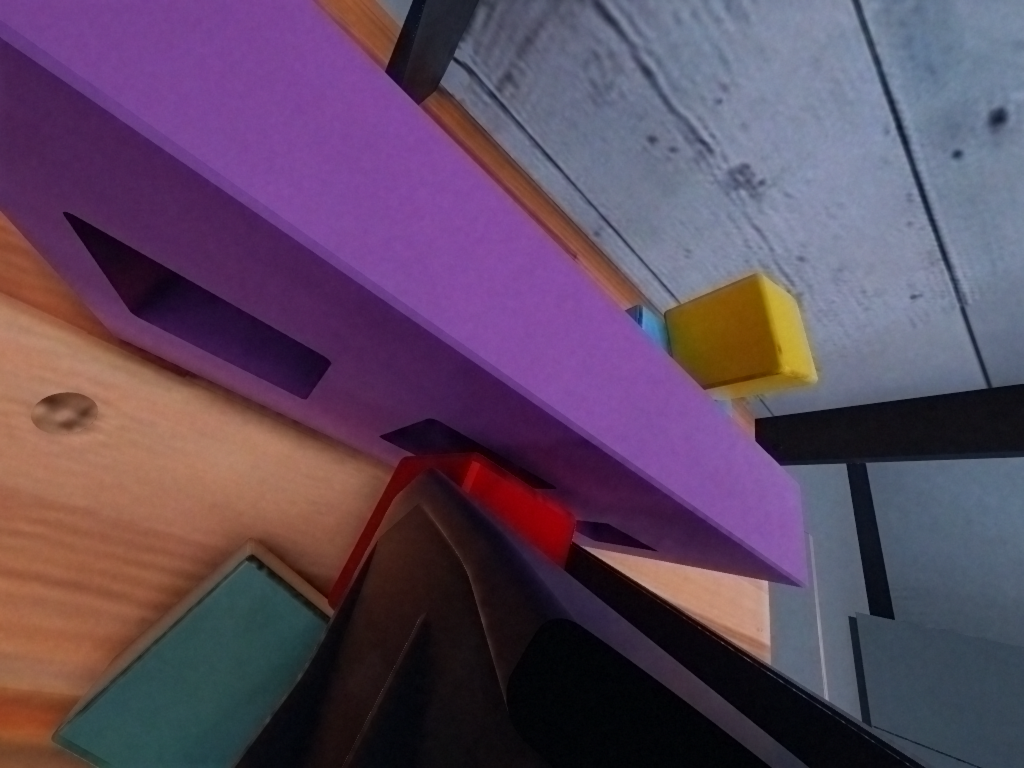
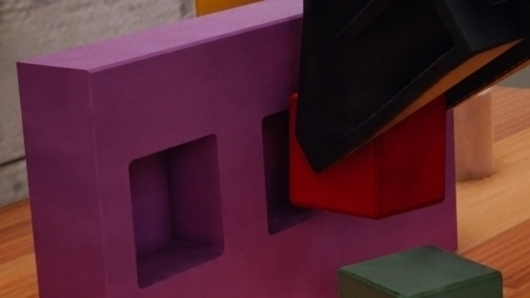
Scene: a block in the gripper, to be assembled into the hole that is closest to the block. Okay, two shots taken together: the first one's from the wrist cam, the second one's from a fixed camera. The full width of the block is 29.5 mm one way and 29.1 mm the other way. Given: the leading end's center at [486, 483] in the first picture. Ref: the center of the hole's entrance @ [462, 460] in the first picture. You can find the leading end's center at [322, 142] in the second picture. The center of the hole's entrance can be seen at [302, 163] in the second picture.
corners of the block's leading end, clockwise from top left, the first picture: [401, 454], [477, 448], [581, 515], [492, 505]
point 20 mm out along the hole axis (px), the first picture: [423, 555]
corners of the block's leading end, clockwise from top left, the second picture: [286, 93], [357, 82], [356, 188], [287, 205]
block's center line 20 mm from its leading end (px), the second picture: [382, 150]
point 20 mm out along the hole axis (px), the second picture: [363, 172]
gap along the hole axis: 3.1 mm
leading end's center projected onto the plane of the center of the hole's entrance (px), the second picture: [313, 141]
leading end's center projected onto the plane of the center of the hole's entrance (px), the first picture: [491, 469]
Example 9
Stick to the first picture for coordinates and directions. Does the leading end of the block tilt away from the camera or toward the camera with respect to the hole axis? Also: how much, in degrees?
1.5° away
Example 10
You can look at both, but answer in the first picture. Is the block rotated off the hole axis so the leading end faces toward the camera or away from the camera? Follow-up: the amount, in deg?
1.5° away
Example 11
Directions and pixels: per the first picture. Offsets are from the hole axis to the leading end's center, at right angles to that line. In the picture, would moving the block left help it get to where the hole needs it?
Yes
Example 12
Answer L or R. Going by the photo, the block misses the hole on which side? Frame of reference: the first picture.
R
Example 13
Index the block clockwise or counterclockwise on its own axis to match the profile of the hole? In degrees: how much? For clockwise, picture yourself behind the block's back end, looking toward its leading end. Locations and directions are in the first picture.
5.4° counterclockwise
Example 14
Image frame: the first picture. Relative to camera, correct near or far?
Far
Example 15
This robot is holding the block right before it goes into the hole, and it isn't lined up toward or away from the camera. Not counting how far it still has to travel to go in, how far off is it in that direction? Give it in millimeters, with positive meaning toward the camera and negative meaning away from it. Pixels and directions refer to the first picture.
+1.9 mm
